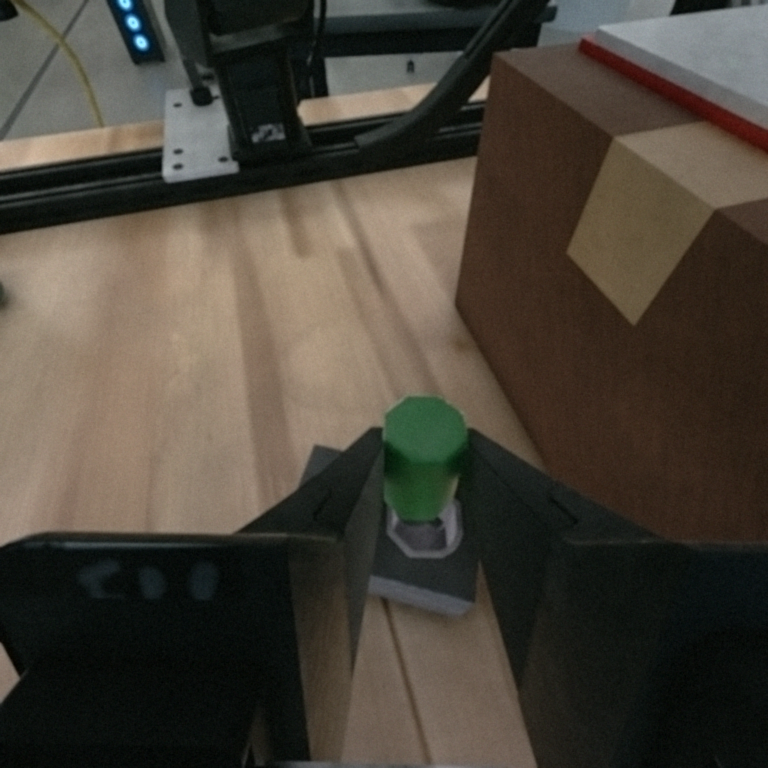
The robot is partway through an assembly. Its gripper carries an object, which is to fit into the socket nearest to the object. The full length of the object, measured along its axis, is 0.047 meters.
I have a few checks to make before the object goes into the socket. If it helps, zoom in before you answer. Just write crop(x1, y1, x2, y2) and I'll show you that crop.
crop(340, 390, 520, 570)
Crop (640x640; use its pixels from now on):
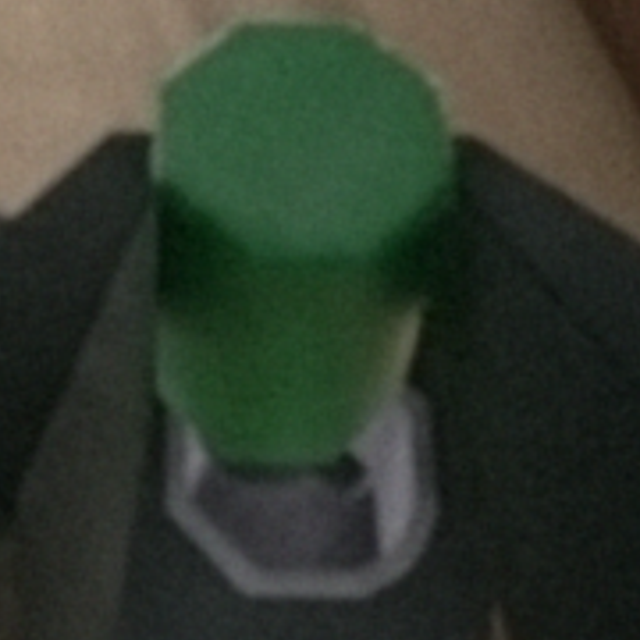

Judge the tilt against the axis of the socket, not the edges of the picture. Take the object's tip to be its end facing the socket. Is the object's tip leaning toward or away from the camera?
It's leaning toward the camera.

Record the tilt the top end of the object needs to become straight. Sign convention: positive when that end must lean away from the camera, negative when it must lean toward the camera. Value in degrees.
-6°

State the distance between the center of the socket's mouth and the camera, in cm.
14.0 cm

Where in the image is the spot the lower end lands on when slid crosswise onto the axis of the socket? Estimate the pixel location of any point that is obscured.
(301, 443)

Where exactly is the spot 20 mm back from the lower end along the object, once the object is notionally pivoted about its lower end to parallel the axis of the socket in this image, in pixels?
(275, 340)

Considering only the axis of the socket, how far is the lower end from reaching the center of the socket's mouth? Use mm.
3.3 mm

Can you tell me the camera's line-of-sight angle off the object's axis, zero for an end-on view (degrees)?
24

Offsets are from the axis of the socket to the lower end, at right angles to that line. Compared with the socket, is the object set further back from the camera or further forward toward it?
Further back

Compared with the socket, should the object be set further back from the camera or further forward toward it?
Further forward

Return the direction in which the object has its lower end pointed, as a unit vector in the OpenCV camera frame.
[0.00, 0.66, 0.75]

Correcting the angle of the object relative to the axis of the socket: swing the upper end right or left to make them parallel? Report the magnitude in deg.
0 degrees

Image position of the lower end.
(266, 421)

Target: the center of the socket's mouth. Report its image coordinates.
(299, 454)

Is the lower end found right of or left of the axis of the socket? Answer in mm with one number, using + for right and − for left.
-3.5

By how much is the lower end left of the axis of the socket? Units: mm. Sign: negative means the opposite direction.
3.5

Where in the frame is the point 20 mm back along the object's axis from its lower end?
(279, 317)

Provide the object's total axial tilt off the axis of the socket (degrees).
6
